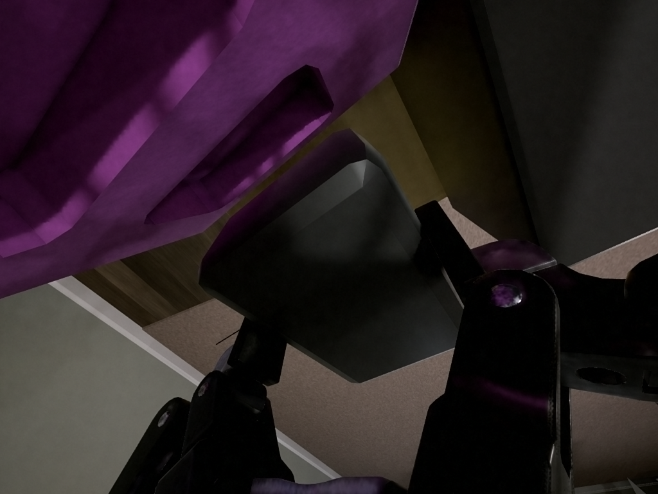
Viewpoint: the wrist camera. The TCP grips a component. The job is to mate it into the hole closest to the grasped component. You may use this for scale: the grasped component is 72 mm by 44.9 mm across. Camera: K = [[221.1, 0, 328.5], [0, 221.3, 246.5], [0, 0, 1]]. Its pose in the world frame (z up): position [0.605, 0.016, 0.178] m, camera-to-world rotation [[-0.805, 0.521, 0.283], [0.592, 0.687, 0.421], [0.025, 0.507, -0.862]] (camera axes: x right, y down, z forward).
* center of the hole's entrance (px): [248, 162]
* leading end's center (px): [270, 193]
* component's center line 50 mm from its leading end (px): [349, 276]
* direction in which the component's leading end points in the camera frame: [-0.59, -0.64, -0.49]
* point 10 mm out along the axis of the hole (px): [265, 185]
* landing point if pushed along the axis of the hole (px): [243, 156]
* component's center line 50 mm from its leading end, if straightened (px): [351, 303]
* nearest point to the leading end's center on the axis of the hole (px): [273, 196]
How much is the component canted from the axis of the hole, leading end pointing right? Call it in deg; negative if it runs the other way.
-8
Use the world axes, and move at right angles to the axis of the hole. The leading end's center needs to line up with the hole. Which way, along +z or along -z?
-z
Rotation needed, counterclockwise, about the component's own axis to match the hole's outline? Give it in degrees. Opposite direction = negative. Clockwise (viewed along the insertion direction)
-1
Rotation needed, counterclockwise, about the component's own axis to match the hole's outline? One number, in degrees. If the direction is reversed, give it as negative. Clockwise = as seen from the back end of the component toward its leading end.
-1
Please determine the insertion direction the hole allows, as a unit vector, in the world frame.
[0.00, -0.96, -0.29]
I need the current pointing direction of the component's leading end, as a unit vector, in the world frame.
[0.01, -1.00, 0.08]
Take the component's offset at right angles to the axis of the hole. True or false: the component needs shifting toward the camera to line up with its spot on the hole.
False
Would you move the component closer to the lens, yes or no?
No
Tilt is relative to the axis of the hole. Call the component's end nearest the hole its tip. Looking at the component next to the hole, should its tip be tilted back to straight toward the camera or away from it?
Its tip should be tilted back away from the camera.
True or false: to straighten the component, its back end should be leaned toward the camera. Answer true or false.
true
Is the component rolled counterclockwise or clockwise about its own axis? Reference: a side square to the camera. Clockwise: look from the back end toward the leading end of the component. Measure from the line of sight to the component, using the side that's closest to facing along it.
counterclockwise
